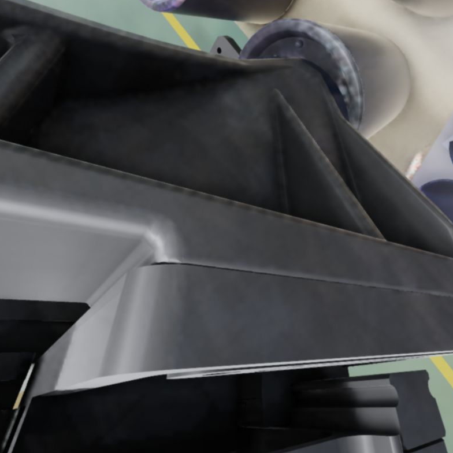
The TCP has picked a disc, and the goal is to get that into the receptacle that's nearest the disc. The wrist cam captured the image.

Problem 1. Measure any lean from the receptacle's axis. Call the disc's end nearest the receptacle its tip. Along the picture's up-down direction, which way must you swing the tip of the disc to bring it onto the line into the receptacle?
Upward
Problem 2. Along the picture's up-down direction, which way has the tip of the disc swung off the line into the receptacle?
Downward
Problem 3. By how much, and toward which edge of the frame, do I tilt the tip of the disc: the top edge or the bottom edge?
3° toward the top edge
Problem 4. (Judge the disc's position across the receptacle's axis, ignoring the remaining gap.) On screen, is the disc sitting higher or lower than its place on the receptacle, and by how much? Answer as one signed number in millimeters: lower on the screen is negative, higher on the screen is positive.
-10.1 mm
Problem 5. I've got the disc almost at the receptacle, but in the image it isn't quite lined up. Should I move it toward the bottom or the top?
top
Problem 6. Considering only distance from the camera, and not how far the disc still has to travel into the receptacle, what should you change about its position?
Move it farther from the camera
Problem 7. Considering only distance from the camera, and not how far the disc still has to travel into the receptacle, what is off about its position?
It is too close to the camera
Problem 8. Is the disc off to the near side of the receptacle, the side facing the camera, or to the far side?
near
